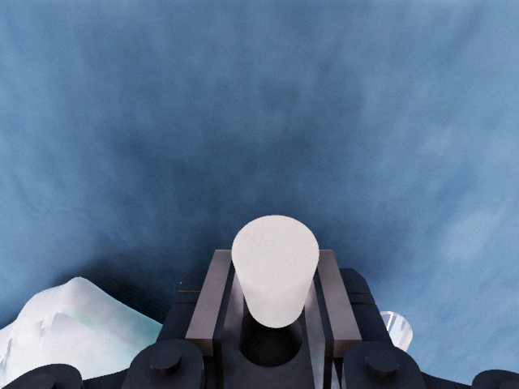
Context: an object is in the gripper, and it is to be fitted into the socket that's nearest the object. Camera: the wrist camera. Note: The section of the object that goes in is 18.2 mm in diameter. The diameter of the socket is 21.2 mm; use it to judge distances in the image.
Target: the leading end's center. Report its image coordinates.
x=275, y=300
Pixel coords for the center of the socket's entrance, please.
x=269, y=334
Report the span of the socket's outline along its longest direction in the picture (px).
67
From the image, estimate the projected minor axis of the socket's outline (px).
61
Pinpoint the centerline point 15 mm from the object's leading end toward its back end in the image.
x=275, y=275
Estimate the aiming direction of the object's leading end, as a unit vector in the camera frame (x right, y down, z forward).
[0.04, 0.65, 0.76]
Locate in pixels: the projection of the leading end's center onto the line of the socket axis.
x=268, y=295
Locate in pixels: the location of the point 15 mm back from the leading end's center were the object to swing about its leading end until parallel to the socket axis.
x=275, y=266
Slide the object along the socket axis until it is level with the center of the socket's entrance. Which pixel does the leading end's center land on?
x=276, y=339
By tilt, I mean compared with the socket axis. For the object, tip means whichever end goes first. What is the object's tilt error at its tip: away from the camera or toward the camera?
The tip is off by 10° away from the camera.
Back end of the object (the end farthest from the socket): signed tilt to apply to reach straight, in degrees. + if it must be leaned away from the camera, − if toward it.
10°
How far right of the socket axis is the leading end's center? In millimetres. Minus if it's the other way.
2.0
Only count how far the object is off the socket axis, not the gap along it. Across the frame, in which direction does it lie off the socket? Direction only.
right
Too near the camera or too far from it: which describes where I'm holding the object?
Too near the camera.
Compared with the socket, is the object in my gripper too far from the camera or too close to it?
It's too close to the camera.
